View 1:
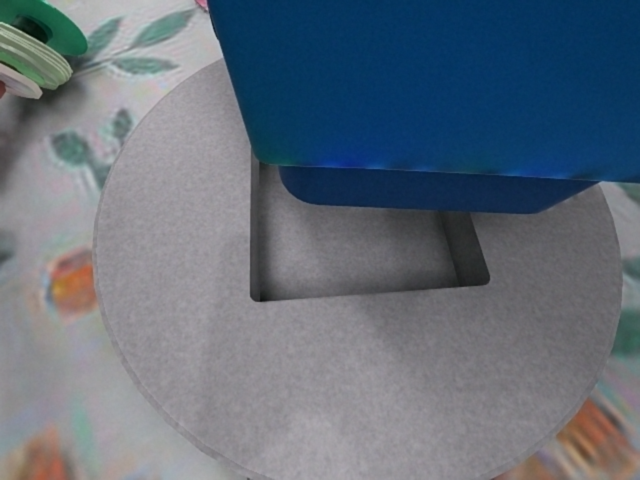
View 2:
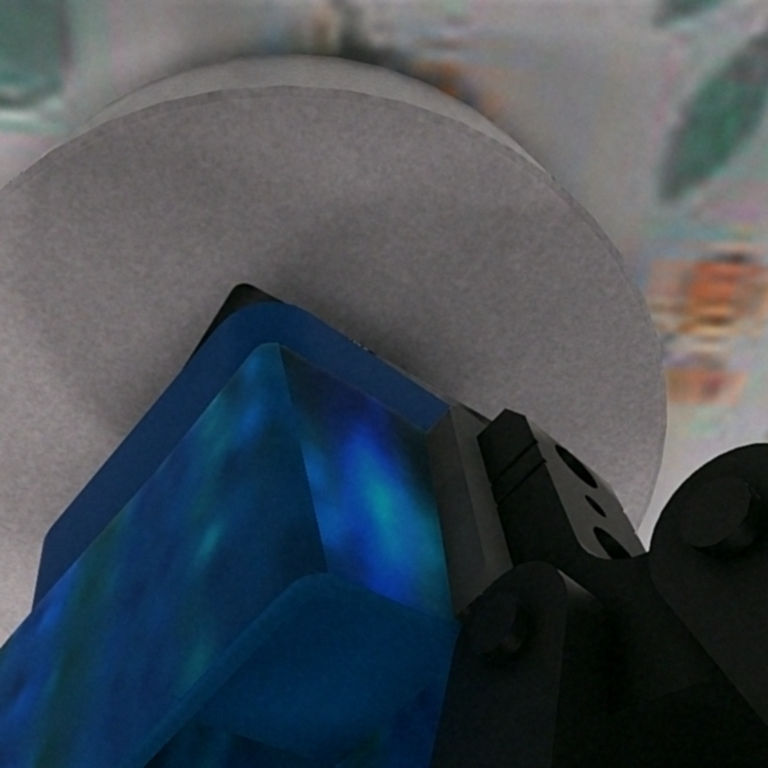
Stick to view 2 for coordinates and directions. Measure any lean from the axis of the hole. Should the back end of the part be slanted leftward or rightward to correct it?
It should be slanted leftward.

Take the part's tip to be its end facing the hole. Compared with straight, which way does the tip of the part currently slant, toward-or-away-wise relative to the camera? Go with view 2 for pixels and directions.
Toward the camera

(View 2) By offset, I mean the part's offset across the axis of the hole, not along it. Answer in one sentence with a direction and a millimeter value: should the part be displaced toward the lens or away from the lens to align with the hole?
It should be displaced 13.3 mm away from the lens.

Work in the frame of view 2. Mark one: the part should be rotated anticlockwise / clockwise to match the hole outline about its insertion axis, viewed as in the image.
anticlockwise

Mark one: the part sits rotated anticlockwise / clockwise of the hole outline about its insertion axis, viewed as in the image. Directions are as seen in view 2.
clockwise

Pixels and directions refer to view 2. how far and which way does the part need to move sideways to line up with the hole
1.1 mm right
